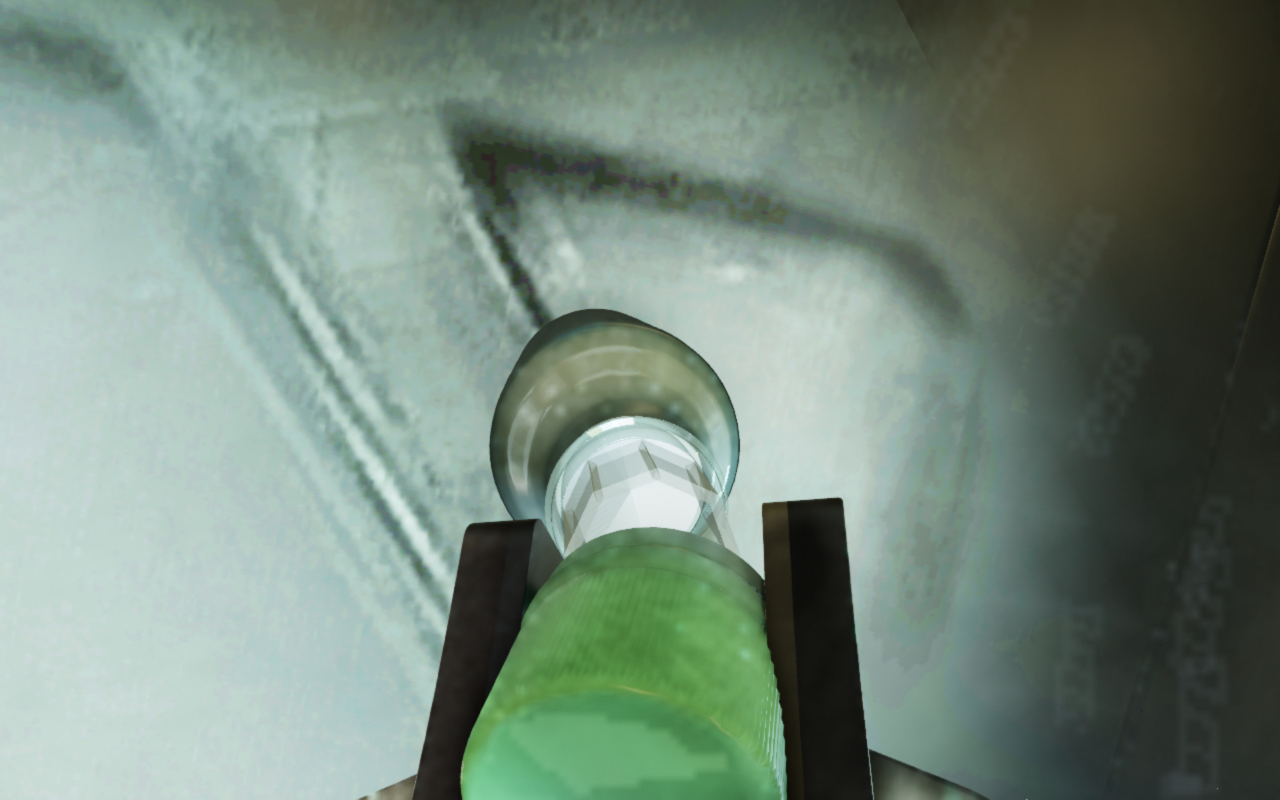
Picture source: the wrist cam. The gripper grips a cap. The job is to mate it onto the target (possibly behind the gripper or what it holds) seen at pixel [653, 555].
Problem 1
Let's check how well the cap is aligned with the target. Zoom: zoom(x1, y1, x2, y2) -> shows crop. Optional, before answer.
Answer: zoom(360, 320, 840, 800)
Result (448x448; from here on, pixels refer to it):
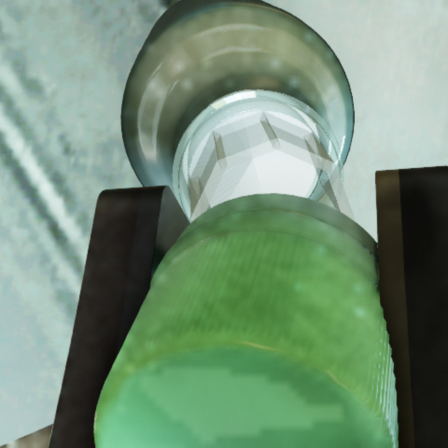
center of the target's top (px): [273, 219]
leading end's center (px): [280, 297]
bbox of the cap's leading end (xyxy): [165, 192, 400, 393]
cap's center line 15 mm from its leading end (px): [255, 397]
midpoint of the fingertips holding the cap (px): [286, 219]
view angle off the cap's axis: 36 degrees
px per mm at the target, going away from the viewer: 7.7
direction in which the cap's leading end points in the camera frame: [0.17, -0.35, 0.92]
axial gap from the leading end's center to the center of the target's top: 18 mm
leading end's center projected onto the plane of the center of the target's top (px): [264, 242]
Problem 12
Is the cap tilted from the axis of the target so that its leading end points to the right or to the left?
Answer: right
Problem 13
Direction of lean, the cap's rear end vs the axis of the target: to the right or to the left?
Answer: left
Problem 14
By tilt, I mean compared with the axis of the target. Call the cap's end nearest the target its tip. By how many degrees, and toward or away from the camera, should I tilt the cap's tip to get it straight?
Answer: 8 degrees, away from the camera.
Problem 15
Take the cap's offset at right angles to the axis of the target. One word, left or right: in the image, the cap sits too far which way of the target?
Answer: left
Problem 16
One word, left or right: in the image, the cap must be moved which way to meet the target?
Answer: right
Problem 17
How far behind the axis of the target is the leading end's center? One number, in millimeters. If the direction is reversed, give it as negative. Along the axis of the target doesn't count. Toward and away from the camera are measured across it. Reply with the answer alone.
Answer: +2
